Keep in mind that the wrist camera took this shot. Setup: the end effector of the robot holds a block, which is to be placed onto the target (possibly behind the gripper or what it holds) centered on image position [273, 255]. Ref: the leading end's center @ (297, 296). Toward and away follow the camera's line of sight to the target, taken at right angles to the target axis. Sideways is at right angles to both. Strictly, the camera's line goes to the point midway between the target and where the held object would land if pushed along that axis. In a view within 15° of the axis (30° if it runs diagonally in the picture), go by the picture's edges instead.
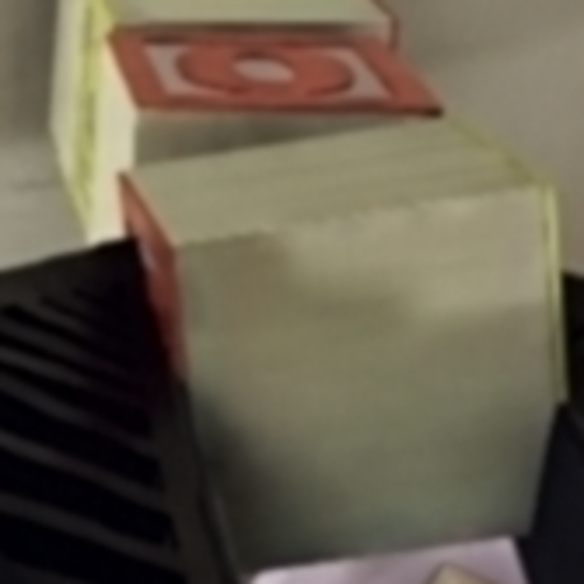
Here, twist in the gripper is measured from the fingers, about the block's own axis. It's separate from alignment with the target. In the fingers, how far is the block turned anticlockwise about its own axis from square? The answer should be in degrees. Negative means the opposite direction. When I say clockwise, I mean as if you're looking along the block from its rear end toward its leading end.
+11

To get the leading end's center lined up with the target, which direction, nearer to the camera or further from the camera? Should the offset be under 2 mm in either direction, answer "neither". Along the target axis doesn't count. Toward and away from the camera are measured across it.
neither

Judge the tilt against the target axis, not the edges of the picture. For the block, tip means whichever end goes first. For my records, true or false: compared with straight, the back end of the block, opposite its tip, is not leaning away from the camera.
True

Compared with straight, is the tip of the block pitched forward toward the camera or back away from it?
The tip is pitched back away from the camera.

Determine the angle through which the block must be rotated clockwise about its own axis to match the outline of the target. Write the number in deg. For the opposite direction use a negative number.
+10
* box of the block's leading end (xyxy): [115, 115, 473, 466]
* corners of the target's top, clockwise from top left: (134, 100), (447, 105), (407, 404), (110, 397)
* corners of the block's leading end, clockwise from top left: (115, 169), (452, 115), (473, 418), (151, 466)
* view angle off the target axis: 21°
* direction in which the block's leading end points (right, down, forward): [0.04, -0.31, 0.95]
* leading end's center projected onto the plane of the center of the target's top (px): (275, 254)
